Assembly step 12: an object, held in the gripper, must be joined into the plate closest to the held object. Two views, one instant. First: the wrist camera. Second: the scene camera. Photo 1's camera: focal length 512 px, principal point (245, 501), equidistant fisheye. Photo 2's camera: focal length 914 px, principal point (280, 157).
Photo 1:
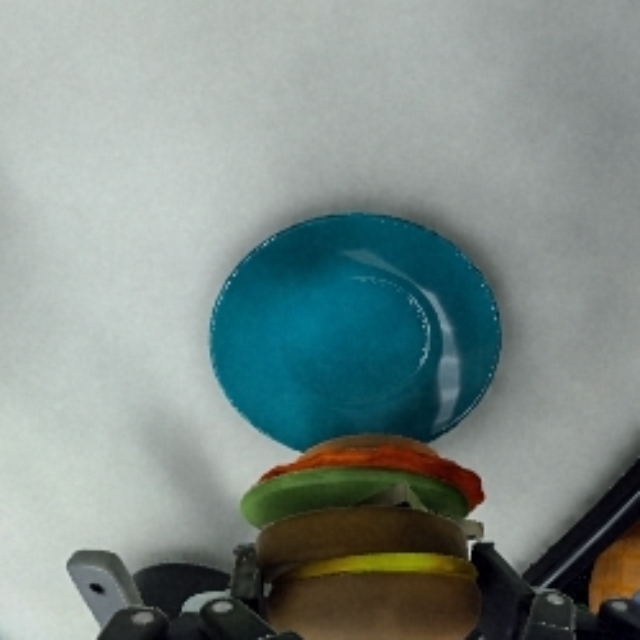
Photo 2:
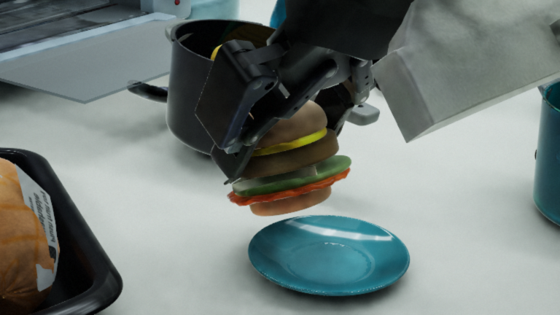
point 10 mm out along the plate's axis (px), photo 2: (329, 236)
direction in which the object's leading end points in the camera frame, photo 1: [0.03, -0.94, 0.34]
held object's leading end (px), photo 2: (292, 204)
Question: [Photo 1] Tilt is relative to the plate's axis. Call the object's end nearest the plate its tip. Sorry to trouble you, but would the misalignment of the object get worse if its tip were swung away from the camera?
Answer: No
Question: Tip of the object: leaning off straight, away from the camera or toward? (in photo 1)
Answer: Toward
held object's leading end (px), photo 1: (367, 464)
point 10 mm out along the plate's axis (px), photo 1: (357, 374)
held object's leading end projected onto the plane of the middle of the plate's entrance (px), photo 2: (291, 235)
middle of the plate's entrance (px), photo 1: (356, 356)
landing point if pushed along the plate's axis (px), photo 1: (363, 422)
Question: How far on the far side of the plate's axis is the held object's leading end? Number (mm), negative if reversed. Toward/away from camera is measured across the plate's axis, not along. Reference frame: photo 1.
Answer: 30
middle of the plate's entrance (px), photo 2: (328, 250)
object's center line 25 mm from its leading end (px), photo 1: (370, 535)
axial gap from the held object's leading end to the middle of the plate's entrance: 22 mm
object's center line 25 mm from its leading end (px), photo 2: (282, 166)
